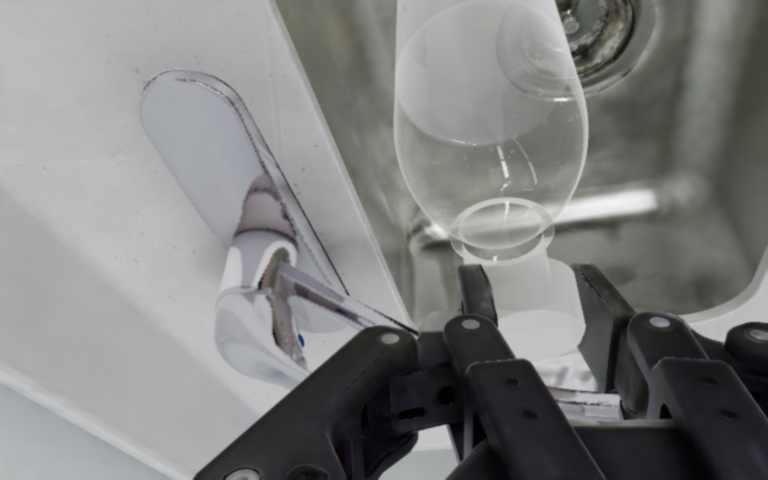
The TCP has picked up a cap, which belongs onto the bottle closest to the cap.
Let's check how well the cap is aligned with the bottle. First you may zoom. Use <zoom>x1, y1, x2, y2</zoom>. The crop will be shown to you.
<zoom>440, 160, 660, 380</zoom>
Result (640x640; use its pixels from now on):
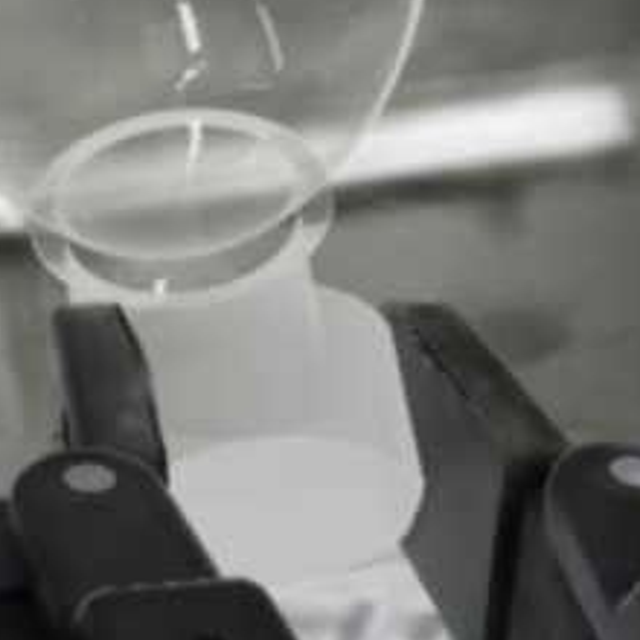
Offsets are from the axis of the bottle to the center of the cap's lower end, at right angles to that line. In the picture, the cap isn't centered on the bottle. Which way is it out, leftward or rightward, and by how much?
Rightward, 4.6 mm
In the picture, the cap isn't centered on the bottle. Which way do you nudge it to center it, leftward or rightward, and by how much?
Leftward, 4.6 mm
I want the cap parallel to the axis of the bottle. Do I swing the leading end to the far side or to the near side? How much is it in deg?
1° to the far side
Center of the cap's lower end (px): (245, 365)
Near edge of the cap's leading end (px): (234, 282)
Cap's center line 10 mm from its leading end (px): (257, 449)
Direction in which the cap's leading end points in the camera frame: [0.03, -0.79, 0.61]
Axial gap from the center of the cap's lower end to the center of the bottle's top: 19.8 mm
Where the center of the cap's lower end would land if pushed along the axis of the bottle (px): (222, 215)
